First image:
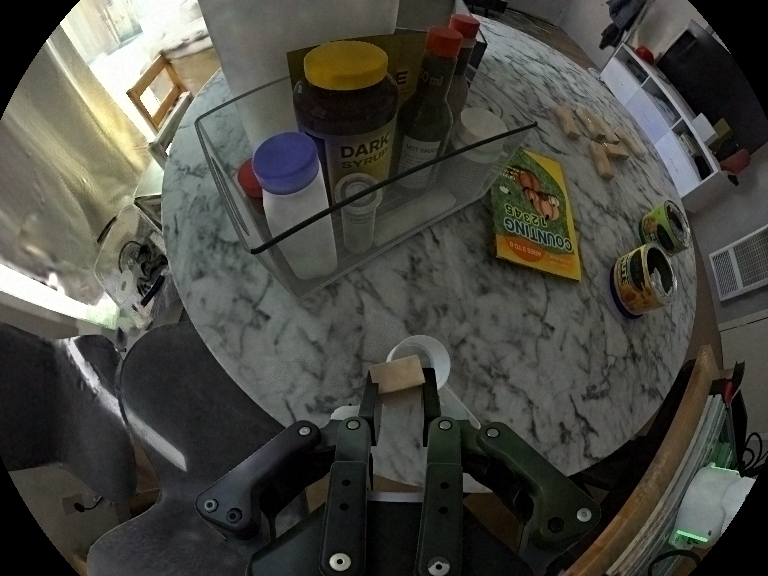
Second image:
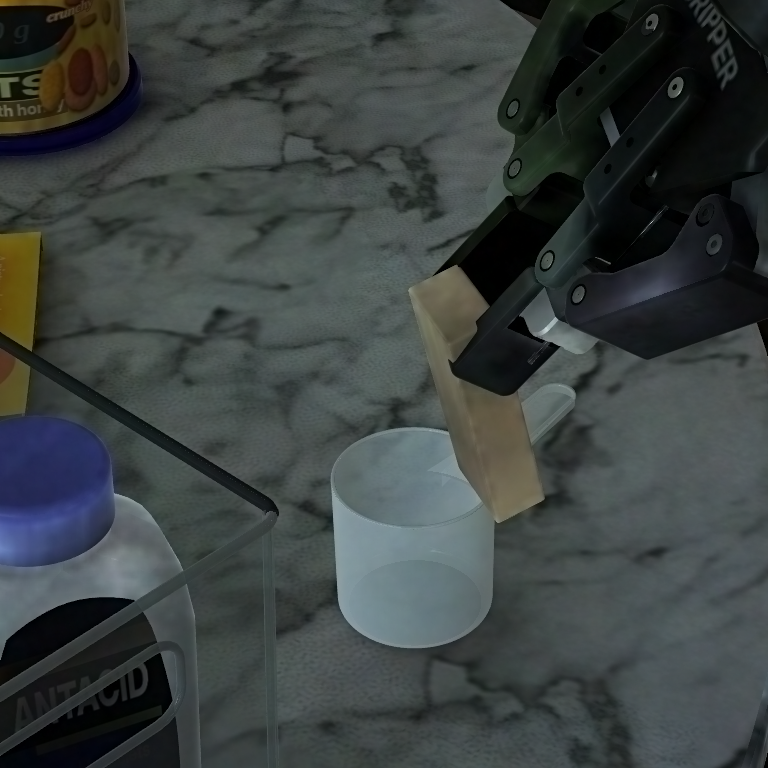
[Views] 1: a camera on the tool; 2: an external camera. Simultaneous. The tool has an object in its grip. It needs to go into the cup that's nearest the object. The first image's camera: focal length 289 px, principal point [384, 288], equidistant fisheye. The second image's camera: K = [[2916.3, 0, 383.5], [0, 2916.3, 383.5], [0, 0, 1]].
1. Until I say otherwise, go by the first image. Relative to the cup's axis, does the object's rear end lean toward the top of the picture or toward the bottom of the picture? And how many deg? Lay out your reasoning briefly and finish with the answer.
Leading end at [402, 395]
50 mm back along its center line: [399, 384]
If it were straight, that would be at [415, 403]
The difference has a component of 19.1 px toward the top of the picture
At about 1.74 px/mm, that's 19.1 / 1.74 = 11.0 mm
Its rear end leans asin(11.0 / 50) = 13° that way, so its leading end points toward the bottom of the picture
Final answer: Up, 13°

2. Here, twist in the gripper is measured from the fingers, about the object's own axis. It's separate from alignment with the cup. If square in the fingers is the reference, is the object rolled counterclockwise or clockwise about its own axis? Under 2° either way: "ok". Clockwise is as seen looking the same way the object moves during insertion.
Counterclockwise

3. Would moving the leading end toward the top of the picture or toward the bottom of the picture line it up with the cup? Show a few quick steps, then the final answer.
Leading end at [402, 395], cup at [421, 365]
Gap along the axis ≈ 4.8 mm
Pushed straight in, it lands at [401, 395]
Its miss has a component of 29.3 px toward the bottom of the picture
Scale that way ≈ 1.31 px/mm
Offset = 29.3 / 1.31 = 22.4 mm
Final answer: Up

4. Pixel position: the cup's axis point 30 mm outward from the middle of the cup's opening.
[430, 364]

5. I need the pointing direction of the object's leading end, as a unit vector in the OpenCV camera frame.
[0.09, 0.48, 0.87]

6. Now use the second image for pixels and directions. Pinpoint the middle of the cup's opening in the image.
[413, 476]

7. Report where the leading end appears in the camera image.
[501, 484]

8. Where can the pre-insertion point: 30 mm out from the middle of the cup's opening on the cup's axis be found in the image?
[411, 390]

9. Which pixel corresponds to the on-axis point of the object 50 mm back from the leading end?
[470, 367]

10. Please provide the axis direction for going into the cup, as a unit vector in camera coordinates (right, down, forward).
[0.02, 0.81, 0.59]

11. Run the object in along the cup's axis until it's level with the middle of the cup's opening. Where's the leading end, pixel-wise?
[501, 497]
